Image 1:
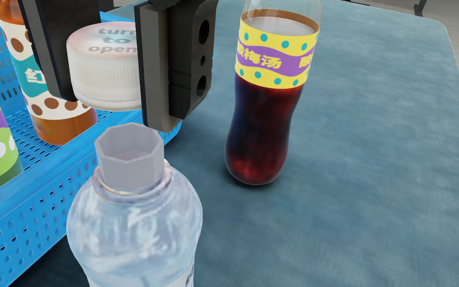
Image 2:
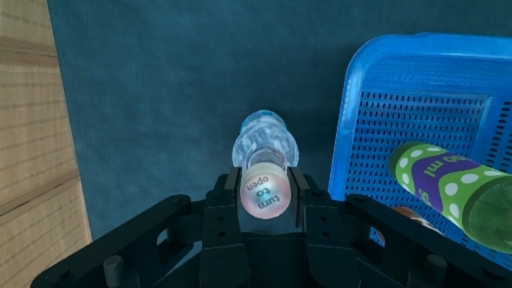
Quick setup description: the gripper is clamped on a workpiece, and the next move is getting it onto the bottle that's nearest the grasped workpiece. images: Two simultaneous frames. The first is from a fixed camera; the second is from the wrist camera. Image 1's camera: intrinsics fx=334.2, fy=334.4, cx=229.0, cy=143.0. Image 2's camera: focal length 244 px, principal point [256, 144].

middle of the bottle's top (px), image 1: [129, 141]
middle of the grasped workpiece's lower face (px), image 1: [124, 86]
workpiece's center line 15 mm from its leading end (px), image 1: [118, 42]
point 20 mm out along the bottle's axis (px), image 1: [124, 96]
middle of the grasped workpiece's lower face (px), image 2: [264, 185]
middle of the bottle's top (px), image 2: [266, 173]
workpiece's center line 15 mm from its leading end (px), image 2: [265, 195]
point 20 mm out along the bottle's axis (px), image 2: [267, 184]
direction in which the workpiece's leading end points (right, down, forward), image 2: [0.00, -0.23, 0.97]
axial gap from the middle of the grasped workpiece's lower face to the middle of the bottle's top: 25.2 mm
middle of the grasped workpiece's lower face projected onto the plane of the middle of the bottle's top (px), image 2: [264, 171]
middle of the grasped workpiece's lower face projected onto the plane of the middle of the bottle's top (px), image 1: [130, 145]
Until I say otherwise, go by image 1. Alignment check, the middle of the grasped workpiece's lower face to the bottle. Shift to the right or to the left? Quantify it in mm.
left, 0.4 mm
